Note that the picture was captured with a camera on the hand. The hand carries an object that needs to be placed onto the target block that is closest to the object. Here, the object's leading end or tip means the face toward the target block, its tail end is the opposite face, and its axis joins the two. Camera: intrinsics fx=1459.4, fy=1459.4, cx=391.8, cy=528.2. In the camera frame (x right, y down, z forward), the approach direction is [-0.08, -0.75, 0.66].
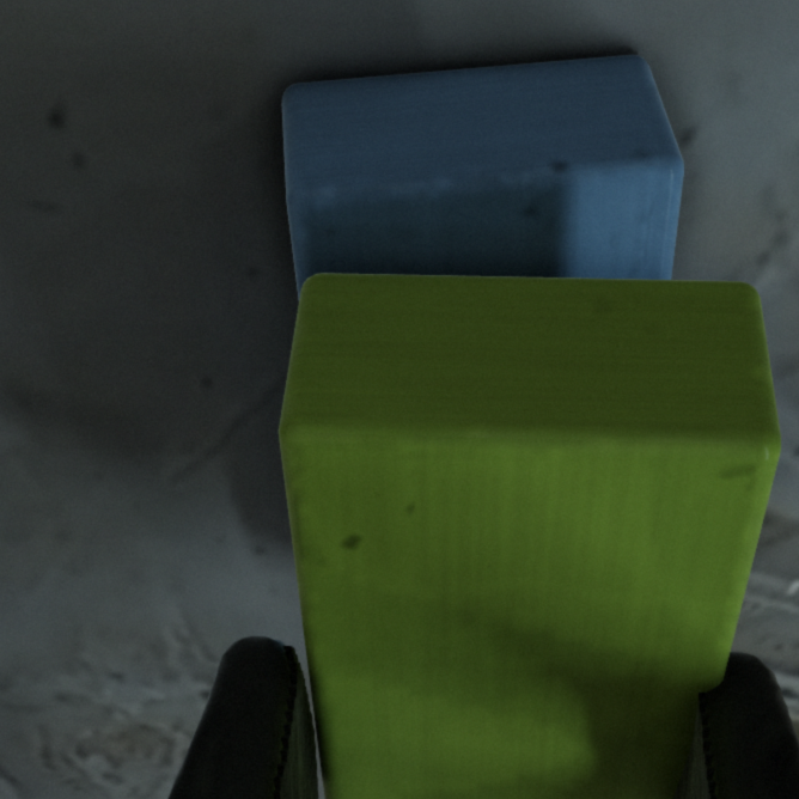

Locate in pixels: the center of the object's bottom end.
(513,556)
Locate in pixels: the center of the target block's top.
(488,470)
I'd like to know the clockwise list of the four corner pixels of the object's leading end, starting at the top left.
(300,263), (762,272), (660,757), (348,745)
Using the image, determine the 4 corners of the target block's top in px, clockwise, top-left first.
(282,195), (694,159), (630,661), (343,687)
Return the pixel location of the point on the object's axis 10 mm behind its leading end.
(512,659)
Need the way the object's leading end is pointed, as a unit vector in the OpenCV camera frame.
[0.06, -0.76, 0.64]
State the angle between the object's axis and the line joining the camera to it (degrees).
51
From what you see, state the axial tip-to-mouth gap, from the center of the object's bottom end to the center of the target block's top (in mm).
12.1
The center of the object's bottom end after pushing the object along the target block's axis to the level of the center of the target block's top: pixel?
(494,447)
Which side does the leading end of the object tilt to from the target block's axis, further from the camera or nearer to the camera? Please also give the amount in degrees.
0 deg
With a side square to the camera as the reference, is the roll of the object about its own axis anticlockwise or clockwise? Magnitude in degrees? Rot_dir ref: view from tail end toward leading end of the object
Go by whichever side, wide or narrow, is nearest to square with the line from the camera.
1 deg clockwise
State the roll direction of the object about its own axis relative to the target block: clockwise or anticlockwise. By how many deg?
1 deg clockwise
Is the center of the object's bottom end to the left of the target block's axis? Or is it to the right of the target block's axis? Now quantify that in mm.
0.9 mm right
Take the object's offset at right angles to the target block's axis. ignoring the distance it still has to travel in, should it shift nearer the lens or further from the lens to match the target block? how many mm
further from the lens, 2.6 mm
